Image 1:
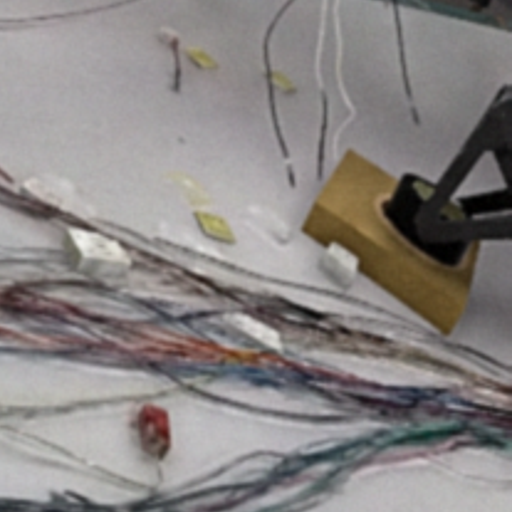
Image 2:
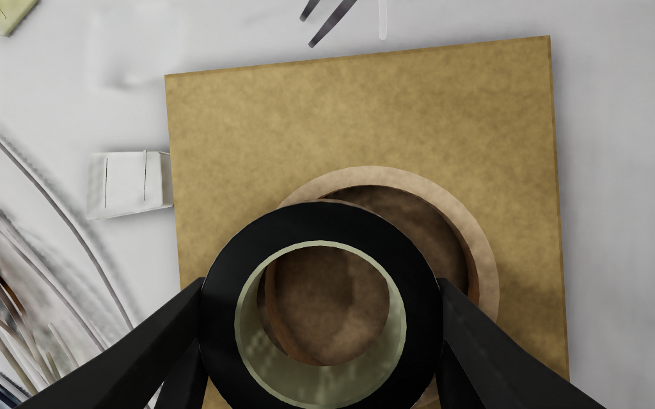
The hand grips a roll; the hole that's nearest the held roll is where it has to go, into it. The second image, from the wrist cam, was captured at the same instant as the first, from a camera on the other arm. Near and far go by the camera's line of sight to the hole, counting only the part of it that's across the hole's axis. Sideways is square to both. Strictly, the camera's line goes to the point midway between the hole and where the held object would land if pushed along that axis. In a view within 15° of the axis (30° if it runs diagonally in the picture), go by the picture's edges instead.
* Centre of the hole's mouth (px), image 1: (421, 230)
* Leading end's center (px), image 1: (423, 235)
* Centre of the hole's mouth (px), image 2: (369, 291)
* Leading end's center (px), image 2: (323, 300)
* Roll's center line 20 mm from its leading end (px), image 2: (320, 324)
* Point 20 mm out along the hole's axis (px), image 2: (369, 311)
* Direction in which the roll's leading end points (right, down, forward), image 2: [0.02, -0.05, 1.00]
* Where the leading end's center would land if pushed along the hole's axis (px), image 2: (323, 298)
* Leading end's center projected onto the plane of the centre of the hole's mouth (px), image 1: (421, 239)

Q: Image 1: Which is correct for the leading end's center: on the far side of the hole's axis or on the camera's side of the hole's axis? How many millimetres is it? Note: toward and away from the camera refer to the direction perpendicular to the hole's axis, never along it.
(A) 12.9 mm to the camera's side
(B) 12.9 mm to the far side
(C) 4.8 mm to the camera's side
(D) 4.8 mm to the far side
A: A

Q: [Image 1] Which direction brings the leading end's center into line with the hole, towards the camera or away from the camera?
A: Away

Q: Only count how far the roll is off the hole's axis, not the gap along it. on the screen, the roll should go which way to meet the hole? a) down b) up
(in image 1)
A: b

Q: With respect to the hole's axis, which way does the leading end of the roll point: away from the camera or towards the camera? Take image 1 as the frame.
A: Towards

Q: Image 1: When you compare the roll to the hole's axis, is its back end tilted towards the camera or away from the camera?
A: Away
